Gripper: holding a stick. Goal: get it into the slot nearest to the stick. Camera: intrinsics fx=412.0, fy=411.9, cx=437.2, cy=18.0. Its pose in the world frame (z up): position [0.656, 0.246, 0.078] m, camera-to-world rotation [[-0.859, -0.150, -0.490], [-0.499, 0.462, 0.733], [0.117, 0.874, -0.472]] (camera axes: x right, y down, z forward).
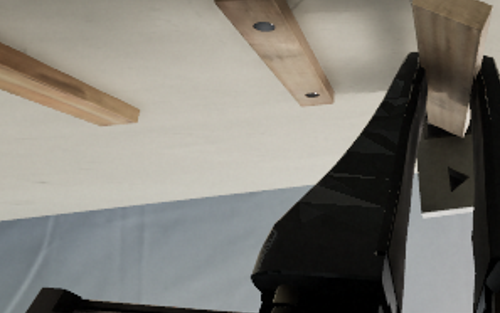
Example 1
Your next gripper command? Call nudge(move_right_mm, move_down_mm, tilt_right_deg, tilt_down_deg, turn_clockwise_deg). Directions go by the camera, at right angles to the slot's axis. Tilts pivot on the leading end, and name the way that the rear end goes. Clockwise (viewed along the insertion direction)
nudge(0.4, -0.1, 1, 0, -31)
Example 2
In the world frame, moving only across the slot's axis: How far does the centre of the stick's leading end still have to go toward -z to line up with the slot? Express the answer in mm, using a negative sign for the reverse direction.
0.0
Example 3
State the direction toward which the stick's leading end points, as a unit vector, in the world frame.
[-0.51, 0.86, 0.00]
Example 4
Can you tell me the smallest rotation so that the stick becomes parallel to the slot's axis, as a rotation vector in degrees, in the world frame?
[0, 0, -1]
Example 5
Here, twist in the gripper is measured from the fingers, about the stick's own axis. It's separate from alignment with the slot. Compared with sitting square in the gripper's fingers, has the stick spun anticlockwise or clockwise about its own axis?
Clockwise
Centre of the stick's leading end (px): [448, 123]
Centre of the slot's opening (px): [449, 123]
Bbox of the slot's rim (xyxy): [426, 110, 472, 136]
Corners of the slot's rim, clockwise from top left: [426, 115], [469, 110], [472, 131], [428, 136]
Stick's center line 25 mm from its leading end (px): [448, 107]
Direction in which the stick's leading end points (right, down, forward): [0.01, 0.47, 0.88]
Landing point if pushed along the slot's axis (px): [448, 123]
